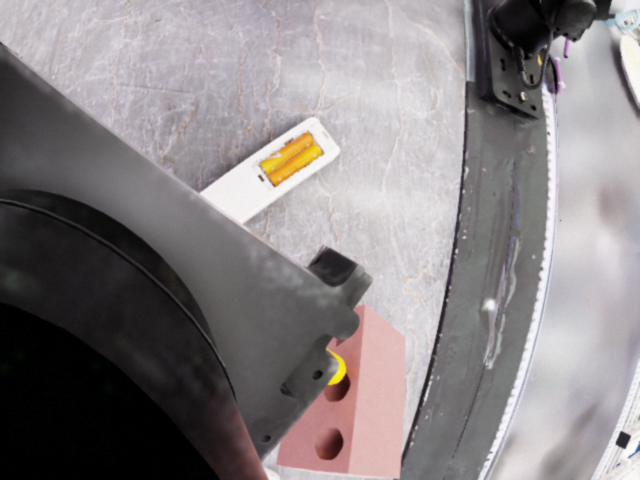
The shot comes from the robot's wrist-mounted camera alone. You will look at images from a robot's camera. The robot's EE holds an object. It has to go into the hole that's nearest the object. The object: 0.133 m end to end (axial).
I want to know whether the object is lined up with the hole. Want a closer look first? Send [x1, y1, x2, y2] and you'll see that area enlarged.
[290, 340, 390, 440]
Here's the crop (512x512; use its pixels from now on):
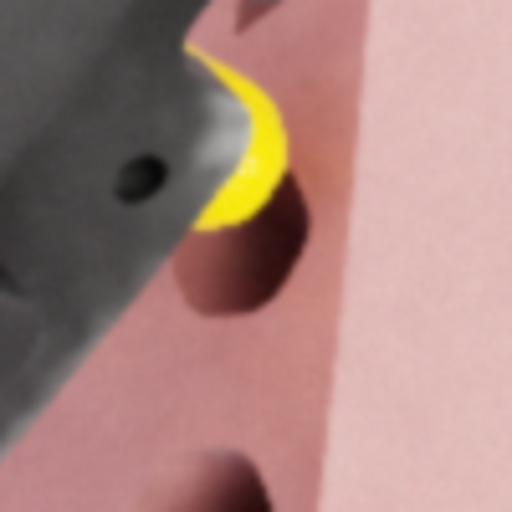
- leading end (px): (259,179)
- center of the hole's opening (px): (238,237)
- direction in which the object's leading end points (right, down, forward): [0.76, 0.59, 0.29]
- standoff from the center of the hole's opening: 1.6 mm
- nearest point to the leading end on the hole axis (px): (229,233)
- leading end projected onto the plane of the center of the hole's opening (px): (268,183)
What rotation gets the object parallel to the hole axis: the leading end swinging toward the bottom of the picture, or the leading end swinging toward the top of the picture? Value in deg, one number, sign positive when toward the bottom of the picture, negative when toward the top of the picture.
-1
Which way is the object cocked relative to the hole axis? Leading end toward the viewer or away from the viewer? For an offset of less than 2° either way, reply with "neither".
toward
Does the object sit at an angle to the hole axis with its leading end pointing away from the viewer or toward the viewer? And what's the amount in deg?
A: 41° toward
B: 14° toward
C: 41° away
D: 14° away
B
